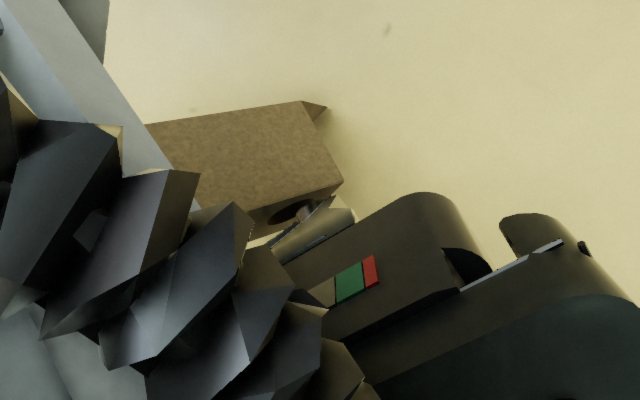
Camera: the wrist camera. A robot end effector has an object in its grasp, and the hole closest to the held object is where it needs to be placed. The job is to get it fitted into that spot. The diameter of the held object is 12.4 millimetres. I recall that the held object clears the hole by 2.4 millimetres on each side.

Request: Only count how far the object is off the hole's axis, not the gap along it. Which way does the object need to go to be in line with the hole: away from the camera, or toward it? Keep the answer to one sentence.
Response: It needs to go toward the camera.
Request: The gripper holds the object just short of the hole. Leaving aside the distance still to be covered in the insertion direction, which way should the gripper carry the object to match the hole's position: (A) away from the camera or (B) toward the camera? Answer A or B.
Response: B
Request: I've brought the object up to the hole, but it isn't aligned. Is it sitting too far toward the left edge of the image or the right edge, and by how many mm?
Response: The right edge, 6.9 mm
